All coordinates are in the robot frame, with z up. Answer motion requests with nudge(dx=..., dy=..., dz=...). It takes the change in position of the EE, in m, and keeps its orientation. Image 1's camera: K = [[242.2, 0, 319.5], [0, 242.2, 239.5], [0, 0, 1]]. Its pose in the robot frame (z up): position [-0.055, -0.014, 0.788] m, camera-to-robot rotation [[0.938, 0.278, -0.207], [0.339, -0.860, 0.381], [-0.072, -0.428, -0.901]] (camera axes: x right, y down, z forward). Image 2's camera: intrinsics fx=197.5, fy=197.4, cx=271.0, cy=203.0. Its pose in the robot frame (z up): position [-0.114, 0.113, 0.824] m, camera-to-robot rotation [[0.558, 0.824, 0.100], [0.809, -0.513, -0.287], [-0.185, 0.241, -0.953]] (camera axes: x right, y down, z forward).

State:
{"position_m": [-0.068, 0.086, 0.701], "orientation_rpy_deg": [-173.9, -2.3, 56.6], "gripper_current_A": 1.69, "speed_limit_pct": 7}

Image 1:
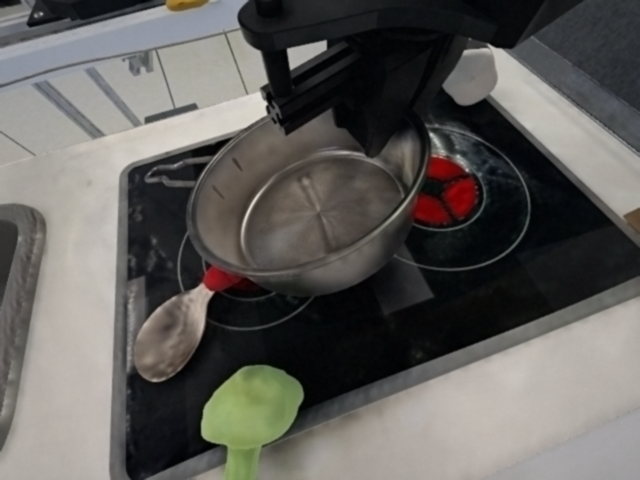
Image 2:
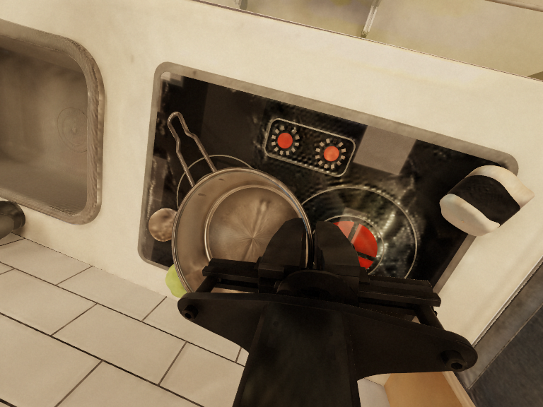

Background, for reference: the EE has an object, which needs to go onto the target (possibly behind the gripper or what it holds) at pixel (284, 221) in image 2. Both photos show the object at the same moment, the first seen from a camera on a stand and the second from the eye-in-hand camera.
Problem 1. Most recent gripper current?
1.69 A
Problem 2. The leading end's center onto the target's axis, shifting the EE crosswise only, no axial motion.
nudge(dx=0.007, dy=0.021, dz=0.000)
